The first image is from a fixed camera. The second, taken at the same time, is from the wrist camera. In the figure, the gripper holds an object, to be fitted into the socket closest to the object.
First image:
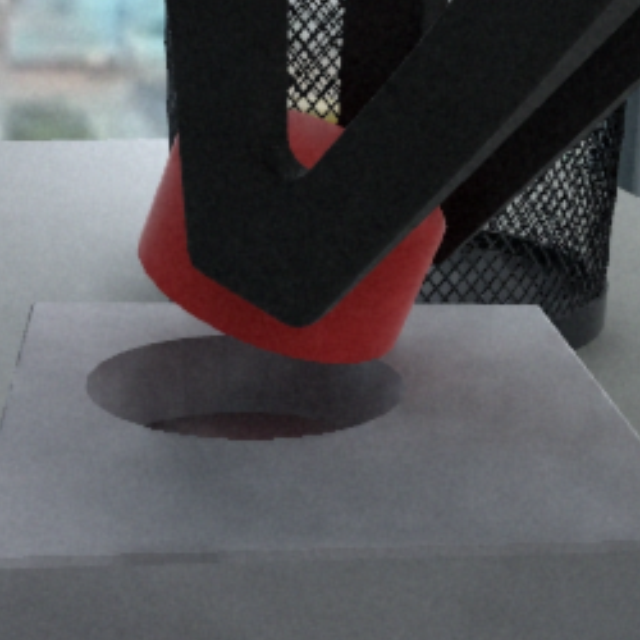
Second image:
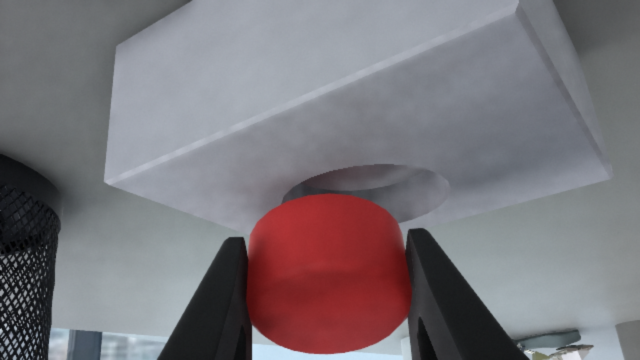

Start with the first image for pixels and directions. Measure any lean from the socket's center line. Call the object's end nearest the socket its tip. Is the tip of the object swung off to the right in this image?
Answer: No.
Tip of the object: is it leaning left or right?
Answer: Left.
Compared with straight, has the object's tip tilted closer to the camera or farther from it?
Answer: Farther from the camera.
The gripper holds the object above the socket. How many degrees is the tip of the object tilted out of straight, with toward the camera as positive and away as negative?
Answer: -10°
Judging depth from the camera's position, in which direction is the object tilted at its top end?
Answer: Toward the camera's position
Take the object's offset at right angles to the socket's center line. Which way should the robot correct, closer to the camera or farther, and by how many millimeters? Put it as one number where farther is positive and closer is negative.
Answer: -8.6 mm
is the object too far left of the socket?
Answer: no
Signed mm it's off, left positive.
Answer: -2.3 mm
